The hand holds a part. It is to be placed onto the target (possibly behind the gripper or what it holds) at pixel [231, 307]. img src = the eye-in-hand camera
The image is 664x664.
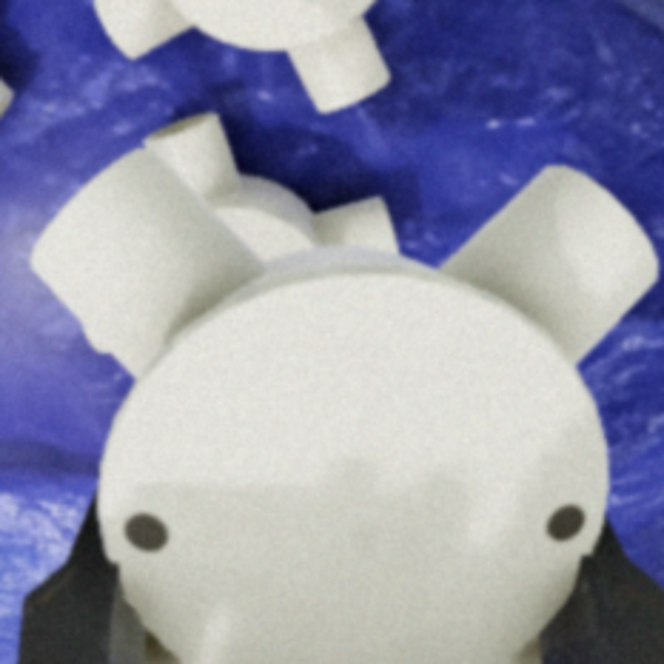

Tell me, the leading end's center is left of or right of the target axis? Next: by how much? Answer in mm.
24.1 mm right

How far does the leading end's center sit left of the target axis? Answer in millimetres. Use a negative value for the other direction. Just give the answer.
-24.1

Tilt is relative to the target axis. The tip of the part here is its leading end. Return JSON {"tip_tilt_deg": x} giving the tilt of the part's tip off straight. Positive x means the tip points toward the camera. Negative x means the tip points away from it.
{"tip_tilt_deg": -18}

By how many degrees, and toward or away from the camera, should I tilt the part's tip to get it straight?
18 degrees, toward the camera.

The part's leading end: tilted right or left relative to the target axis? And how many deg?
2° right

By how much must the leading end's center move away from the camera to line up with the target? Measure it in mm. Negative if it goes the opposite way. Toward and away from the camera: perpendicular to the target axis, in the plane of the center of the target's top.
21.5
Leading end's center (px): (340, 430)
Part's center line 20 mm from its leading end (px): (351, 480)
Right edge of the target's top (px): (339, 308)
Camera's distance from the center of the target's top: 19.3 cm
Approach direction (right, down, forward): [-0.12, -0.45, 0.89]
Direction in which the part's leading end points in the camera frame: [-0.10, -0.16, 0.98]
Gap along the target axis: 85.2 mm
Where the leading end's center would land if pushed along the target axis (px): (312, 243)
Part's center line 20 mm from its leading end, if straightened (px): (353, 512)
